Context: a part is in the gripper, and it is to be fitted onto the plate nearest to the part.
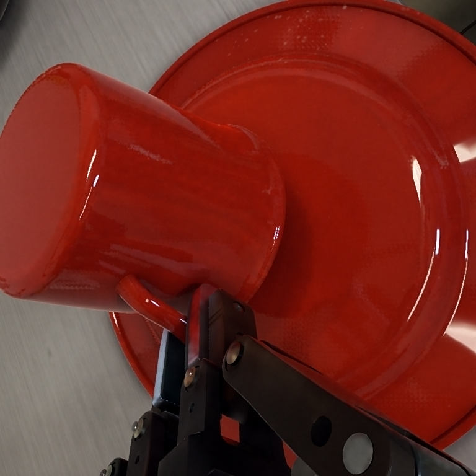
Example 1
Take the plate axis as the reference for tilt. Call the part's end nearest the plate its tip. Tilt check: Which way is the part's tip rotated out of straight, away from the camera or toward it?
The tip is rotated 14.0° toward the camera.

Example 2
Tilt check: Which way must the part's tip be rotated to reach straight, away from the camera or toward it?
The tip must be rotated 14.0° away from the camera.

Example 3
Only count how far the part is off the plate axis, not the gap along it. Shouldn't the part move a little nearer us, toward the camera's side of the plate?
Yes

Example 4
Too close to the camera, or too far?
Too far.

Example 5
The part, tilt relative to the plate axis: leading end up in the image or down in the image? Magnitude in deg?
down, 5.9°

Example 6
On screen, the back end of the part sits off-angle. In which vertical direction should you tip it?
Down

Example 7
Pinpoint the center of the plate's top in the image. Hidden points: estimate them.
[256, 232]

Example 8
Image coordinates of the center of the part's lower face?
[205, 225]

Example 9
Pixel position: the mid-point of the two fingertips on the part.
[207, 316]

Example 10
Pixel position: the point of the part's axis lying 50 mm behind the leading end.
[109, 198]

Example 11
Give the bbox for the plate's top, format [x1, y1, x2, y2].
[148, 94, 400, 374]

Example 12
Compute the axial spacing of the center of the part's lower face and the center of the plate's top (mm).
36 mm

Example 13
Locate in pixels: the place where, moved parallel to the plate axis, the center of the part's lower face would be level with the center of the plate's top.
[245, 230]

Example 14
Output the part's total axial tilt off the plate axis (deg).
15.2°

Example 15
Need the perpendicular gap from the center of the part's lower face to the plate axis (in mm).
6 mm
